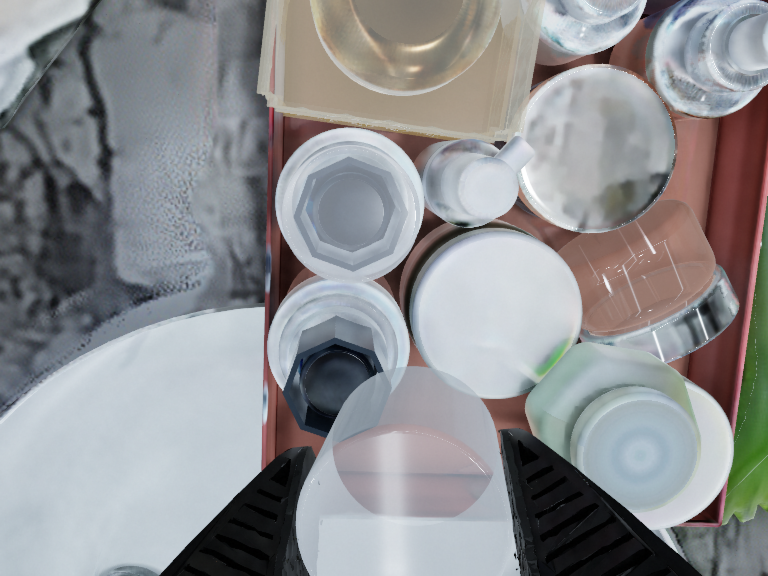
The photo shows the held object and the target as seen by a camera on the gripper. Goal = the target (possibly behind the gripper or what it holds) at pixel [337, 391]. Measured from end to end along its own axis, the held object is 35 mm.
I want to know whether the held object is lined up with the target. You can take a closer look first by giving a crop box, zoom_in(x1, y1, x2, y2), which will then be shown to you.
zoom_in(160, 166, 570, 576)
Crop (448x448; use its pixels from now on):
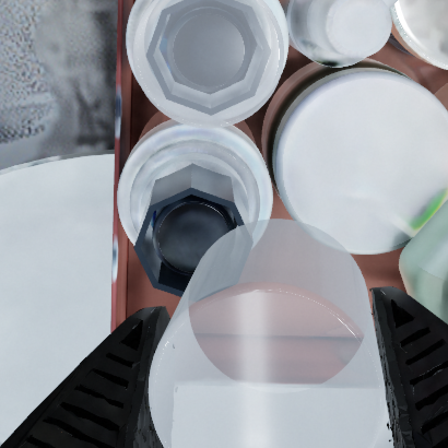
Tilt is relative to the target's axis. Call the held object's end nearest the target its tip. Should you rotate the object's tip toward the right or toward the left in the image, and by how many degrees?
Toward the left, 8°
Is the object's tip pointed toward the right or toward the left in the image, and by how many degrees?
Toward the right, 8°
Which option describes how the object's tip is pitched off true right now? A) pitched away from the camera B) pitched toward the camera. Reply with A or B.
A
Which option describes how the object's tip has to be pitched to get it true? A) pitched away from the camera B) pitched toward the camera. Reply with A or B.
B
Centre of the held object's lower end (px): (277, 307)
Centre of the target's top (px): (193, 245)
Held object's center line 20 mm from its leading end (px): (271, 353)
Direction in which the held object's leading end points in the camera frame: [0.09, -0.13, 0.99]
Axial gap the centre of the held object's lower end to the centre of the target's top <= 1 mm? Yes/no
No
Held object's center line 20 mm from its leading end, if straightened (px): (290, 359)
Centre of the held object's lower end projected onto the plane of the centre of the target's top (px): (262, 240)
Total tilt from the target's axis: 8°
